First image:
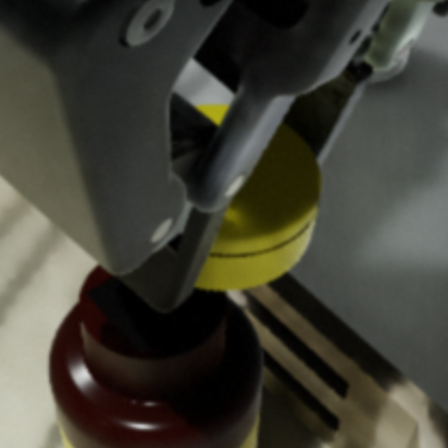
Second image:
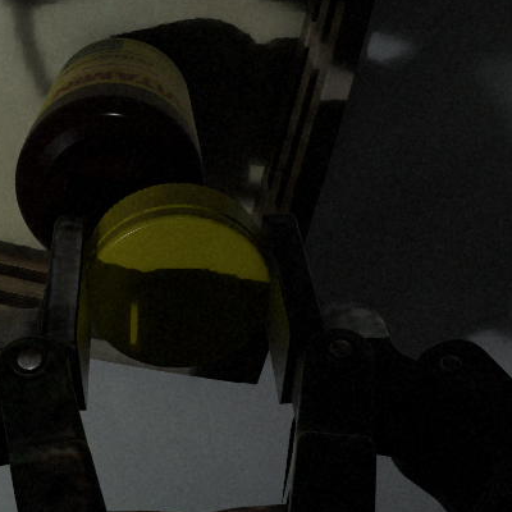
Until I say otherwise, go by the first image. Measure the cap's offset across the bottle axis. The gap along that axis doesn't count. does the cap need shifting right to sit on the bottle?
no
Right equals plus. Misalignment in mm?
13.5 mm
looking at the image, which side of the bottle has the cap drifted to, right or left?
right
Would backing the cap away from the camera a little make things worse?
Yes
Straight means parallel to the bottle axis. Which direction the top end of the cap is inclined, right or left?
It is inclined to the right.
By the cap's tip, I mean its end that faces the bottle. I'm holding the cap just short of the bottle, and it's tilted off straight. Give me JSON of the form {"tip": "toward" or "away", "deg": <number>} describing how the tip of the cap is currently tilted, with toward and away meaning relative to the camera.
{"tip": "away", "deg": 3}
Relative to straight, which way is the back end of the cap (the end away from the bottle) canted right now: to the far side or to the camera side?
Camera side
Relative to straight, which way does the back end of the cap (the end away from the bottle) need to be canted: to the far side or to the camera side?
Far side
